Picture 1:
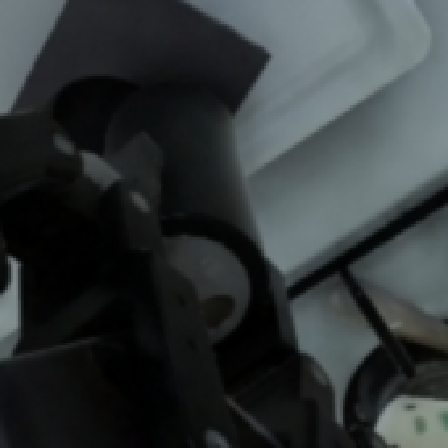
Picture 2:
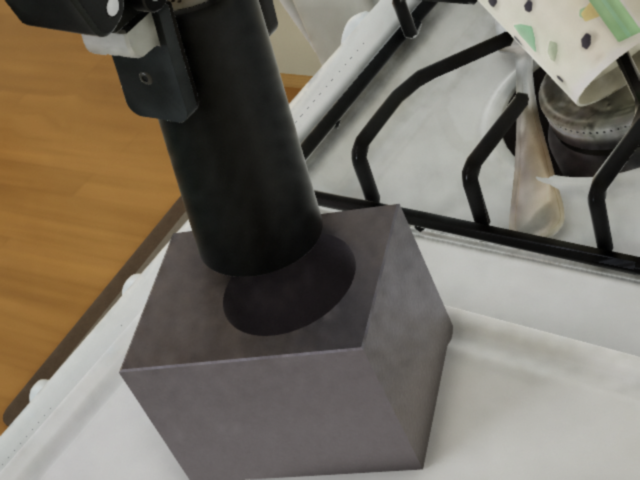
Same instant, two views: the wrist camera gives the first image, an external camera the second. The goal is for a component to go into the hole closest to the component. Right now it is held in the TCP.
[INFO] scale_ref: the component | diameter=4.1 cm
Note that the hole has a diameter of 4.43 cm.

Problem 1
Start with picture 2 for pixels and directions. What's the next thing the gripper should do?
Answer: Swing the component's rear end 9° to the left, pivoting on its leading end. Shift the component 22.2 mm nearer to the camera. Then slide it straight in.
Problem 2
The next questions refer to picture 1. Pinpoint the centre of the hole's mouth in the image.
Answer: (102, 146)
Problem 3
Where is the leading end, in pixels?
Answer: (171, 144)
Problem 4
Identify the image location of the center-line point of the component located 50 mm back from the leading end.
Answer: (174, 211)
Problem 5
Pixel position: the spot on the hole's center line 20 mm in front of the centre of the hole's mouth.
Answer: (96, 159)
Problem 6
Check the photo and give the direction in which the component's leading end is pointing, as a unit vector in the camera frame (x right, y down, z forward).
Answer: [0.03, -0.48, 0.88]
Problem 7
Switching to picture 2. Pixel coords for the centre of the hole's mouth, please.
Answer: (288, 282)
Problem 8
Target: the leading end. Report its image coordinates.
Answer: (260, 236)
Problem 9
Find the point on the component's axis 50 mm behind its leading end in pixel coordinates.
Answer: (222, 107)
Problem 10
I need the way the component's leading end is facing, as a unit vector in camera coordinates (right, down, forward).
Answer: [0.21, 0.78, 0.59]
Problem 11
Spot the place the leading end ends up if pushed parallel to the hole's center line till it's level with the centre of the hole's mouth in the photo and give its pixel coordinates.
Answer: (265, 246)
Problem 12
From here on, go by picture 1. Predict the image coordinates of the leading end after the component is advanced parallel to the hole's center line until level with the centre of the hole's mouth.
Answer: (171, 141)
